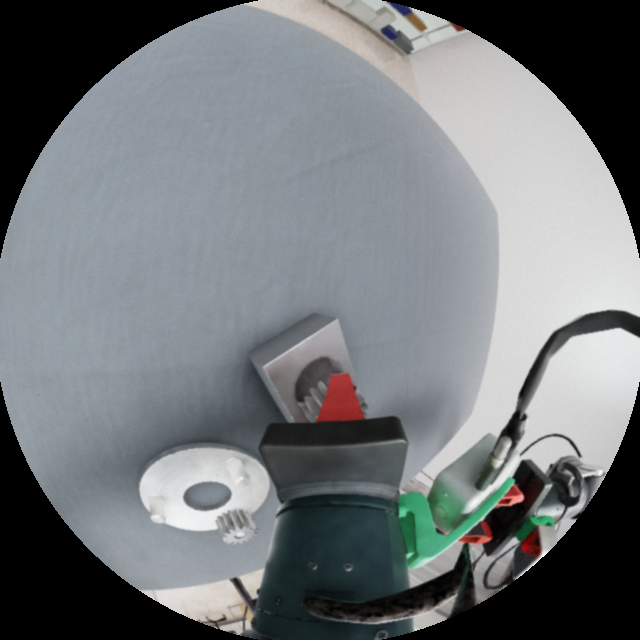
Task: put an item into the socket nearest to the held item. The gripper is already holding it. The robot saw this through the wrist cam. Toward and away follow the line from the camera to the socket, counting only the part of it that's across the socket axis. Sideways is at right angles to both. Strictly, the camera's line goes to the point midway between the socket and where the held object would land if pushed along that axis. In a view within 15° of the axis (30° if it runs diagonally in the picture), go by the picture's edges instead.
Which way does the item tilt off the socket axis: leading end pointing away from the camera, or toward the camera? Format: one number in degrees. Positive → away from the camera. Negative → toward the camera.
9
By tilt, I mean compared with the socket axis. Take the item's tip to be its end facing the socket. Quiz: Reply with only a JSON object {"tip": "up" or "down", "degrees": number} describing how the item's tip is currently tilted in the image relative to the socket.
{"tip": "up", "degrees": 11}
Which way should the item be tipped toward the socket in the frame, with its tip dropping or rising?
dropping
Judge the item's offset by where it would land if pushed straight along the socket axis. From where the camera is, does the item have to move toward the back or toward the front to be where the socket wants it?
front
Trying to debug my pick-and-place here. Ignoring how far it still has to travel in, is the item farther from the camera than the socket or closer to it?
Farther
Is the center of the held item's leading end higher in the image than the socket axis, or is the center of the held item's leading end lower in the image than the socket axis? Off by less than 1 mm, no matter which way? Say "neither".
Lower
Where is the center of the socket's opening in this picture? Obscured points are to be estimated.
(320, 384)
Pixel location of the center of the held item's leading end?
(328, 401)
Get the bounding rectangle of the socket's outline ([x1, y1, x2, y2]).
[294, 356, 342, 410]
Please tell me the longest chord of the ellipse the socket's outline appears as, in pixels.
58 px
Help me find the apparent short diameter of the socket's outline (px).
43 px
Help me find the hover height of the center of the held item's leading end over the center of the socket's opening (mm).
10 mm
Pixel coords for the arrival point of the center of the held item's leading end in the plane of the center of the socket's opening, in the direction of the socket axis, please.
(320, 396)
